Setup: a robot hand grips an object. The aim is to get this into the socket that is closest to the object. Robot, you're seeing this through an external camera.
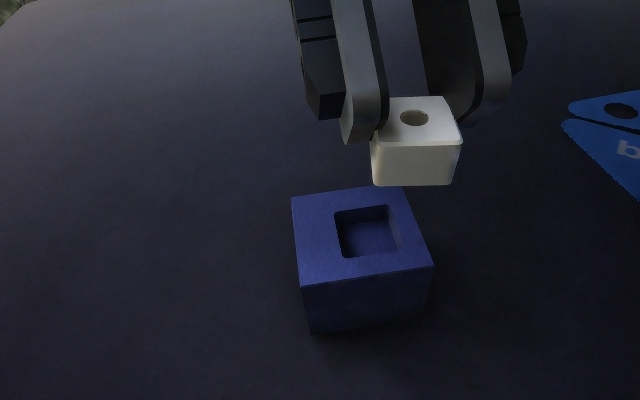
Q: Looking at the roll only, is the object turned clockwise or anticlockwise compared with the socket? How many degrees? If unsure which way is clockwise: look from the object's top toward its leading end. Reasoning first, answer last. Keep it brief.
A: Across its leading end, its midline runs from [370, 162] to [444, 160]
Matched to the socket, that would run from [371, 166] to [442, 156]
So it's rolled about 9° clockwise
Answer: Clockwise, 9°

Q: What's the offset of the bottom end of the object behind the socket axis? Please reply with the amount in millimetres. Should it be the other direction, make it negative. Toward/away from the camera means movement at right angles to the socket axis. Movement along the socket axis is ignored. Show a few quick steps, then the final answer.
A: Leading end at [407, 161], socket at [367, 229]
Gap along the axis ≈ 27.4 mm
Pushed straight in, it lands at [398, 235]
Its miss has a component of 3.2 px toward the viewer
Scale that way ≈ 2.75 px/mm
Offset = 3.2 / 2.75 = 1.2 mm
Answer: -1.2

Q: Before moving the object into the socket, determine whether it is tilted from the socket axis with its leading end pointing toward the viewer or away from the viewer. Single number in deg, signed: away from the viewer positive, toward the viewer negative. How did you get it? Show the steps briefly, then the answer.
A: If it were straight, the object would be seen about 50° from end-on
It's seen about 49° from end-on
Its top leans 50 - 49 = 1° toward the viewer, so its leading end points away from the viewer
Answer: 1

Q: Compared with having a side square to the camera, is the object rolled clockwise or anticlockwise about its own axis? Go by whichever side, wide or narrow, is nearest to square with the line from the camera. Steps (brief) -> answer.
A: Across its leading end, its midline runs from [370, 162] to [444, 160]
Square to the camera, that would run from [371, 157] to [445, 166]
So it's rolled about 13° anticlockwise
Answer: Anticlockwise

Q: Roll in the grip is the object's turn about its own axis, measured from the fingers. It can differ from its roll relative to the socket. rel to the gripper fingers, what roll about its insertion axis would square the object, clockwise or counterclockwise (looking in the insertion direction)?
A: counterclockwise

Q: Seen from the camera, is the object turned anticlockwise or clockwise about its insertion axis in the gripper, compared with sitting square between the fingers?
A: Clockwise

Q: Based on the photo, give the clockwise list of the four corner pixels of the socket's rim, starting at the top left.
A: [332, 212], [388, 203], [405, 249], [342, 259]

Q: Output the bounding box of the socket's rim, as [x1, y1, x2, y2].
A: [332, 203, 405, 259]

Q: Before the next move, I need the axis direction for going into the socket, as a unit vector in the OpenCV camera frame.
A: [0.08, 0.69, 0.72]

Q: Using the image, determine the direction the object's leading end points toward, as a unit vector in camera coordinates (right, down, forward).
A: [0.06, 0.67, 0.74]

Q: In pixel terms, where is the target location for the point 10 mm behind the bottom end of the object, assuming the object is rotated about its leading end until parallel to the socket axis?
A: [412, 125]
